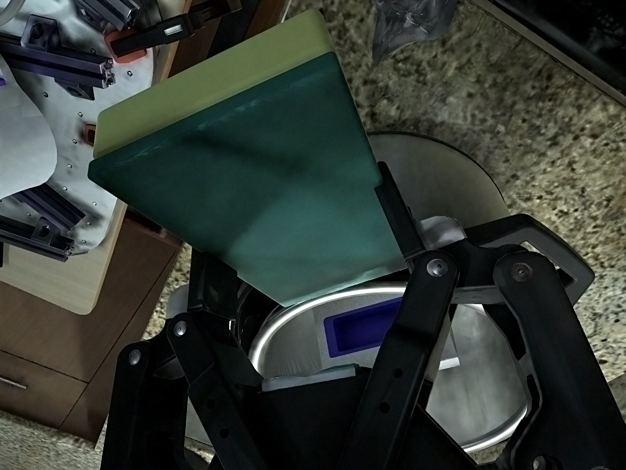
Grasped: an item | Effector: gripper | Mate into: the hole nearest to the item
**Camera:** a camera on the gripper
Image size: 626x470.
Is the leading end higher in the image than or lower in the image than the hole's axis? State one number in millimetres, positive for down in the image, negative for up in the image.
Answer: -1
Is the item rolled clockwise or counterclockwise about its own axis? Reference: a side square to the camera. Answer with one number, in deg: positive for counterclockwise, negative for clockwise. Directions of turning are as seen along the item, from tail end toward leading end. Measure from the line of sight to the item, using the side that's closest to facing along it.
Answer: -22
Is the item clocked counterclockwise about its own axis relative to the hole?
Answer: yes
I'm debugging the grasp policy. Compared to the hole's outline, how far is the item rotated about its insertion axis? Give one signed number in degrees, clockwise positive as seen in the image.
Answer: -2°
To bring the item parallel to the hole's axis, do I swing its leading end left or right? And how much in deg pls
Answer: right, 1°
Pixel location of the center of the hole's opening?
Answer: (377, 324)
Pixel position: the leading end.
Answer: (341, 265)
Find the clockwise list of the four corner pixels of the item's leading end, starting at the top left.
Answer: (277, 265), (399, 222), (415, 266), (284, 308)
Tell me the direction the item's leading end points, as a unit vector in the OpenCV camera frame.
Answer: [0.34, 0.42, 0.84]
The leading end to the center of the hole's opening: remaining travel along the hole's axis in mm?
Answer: Unclear from this far: roughly 121 to 155 mm. A closer look would help.
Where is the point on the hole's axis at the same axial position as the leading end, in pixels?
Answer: (323, 269)
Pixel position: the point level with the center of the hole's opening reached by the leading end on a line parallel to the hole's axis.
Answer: (389, 322)
